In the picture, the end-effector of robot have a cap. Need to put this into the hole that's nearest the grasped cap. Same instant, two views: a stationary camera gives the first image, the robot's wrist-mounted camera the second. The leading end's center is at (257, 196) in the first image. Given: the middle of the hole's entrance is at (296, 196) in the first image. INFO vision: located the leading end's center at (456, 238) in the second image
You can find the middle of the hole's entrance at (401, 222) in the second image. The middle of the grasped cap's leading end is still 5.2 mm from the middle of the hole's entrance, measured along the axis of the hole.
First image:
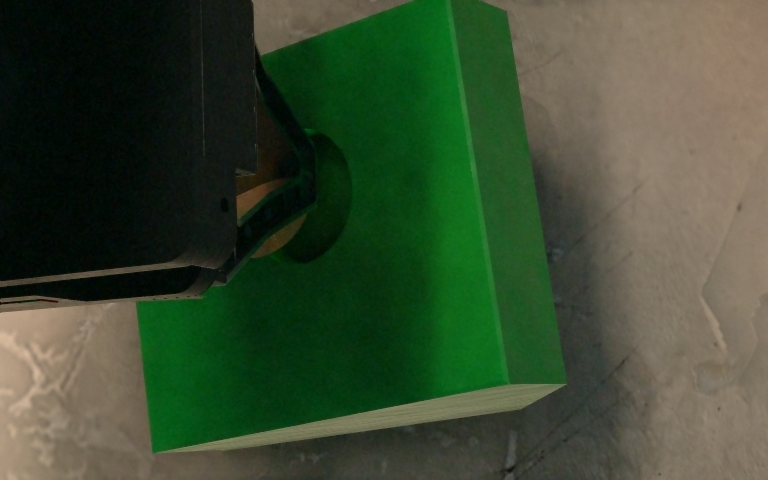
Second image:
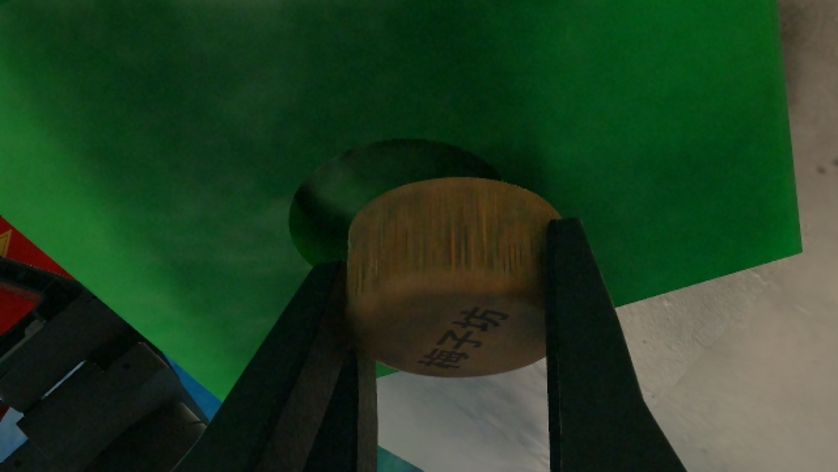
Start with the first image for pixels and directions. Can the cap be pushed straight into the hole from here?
No. Swing the cap's tail end 10° toward the bottom of the picture and 5° away from the viewer, pivoting on its leading end. Move the cap 1.5 mm toward the top of the picture and 7.4 mm toward the viewer. Then slide it straight in.
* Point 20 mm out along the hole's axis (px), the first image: (242, 187)
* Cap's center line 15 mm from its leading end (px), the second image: (458, 336)
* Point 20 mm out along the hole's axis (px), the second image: (411, 336)
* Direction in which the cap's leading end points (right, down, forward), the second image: [0.00, -0.85, 0.52]
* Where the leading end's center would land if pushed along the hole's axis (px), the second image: (452, 211)
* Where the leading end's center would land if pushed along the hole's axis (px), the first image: (271, 198)
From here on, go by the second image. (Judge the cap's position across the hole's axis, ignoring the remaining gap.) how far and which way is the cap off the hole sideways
7.5 mm right
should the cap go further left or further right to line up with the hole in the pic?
further left
